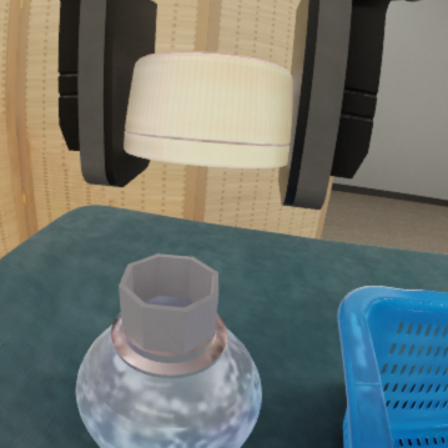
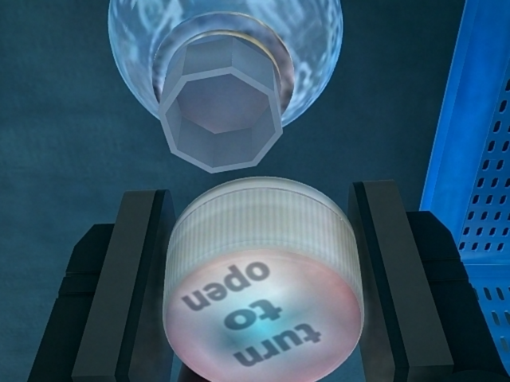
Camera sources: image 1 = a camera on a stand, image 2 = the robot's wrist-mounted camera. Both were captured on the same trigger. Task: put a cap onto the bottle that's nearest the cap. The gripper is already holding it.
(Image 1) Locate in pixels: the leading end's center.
(206, 153)

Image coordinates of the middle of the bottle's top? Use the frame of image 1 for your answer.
(170, 279)

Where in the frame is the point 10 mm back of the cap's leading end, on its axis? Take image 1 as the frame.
(211, 101)

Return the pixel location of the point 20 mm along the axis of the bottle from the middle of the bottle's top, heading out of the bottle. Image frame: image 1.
(173, 204)

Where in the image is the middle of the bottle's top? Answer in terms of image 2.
(220, 123)

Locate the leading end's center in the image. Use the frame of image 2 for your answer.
(262, 255)

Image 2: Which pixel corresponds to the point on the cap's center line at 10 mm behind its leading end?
(263, 296)

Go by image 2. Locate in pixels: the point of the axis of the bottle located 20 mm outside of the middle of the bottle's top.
(217, 182)

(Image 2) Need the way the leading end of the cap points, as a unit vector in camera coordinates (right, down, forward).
[0.01, -0.53, 0.85]

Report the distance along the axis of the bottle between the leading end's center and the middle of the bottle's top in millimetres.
33.4 mm

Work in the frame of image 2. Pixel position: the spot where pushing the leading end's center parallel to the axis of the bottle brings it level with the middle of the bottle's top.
(259, 144)

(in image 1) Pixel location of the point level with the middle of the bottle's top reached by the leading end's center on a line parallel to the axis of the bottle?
(195, 297)

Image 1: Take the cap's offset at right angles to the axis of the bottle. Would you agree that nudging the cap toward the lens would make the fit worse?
Yes

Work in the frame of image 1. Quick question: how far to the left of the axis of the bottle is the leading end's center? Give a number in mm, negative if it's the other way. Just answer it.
-6.2

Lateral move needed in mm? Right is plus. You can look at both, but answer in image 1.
-6.2 mm

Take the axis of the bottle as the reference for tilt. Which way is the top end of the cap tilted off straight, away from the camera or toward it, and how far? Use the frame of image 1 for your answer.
Away from the camera, 6 degrees

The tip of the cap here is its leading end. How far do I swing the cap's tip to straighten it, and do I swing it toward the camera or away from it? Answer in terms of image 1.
6°, away from the camera

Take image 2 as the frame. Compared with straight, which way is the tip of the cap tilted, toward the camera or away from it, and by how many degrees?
Away from the camera, 6°
